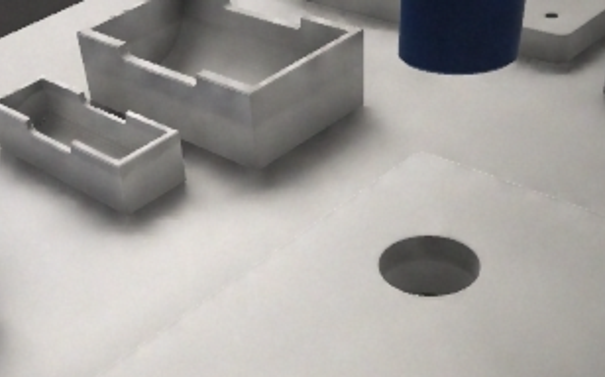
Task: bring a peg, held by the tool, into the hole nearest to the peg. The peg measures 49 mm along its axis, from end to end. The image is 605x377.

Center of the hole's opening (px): (428, 264)
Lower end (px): (457, 56)
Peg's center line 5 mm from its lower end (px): (460, 20)
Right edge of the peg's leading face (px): (518, 56)
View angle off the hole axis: 52 deg
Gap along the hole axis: 41.6 mm
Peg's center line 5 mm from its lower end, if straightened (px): (459, 22)
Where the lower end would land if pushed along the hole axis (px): (441, 286)
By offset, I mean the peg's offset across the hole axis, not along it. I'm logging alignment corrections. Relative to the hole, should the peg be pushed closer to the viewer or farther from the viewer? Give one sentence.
It should be pushed farther from the viewer.
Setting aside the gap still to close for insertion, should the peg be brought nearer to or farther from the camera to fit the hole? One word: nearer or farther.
farther
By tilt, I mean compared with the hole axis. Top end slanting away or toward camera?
away
